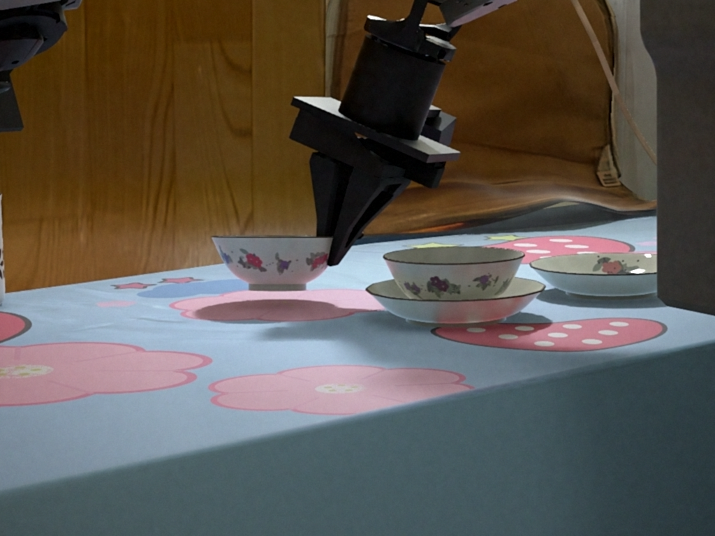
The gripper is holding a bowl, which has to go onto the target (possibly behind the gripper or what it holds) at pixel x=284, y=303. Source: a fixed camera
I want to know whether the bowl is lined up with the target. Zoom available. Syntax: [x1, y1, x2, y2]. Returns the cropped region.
[50, 100, 440, 490]
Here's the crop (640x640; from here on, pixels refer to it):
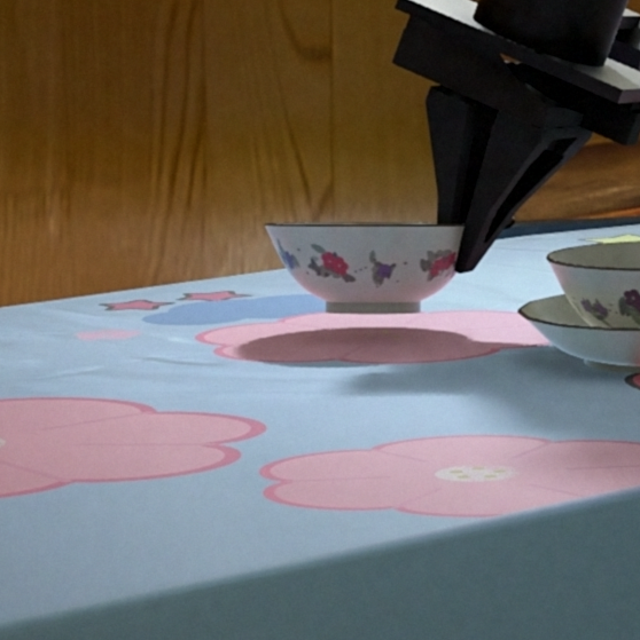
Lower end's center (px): (373, 312)
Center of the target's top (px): (384, 334)
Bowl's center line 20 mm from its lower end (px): (373, 264)
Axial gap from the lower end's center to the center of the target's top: 10.3 mm
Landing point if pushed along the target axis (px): (373, 336)

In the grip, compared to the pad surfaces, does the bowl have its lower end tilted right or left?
Right

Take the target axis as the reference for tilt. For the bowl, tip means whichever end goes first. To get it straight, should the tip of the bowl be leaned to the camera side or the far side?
Lean it 6° to the far side.

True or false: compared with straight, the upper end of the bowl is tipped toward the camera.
False

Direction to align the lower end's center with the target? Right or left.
Right

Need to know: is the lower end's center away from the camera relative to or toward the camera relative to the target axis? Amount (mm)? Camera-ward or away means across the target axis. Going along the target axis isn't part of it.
Can't tell exactly from this view: probably between 9.0 mm toward and 5.0 mm away. A closer look or another angle would help.
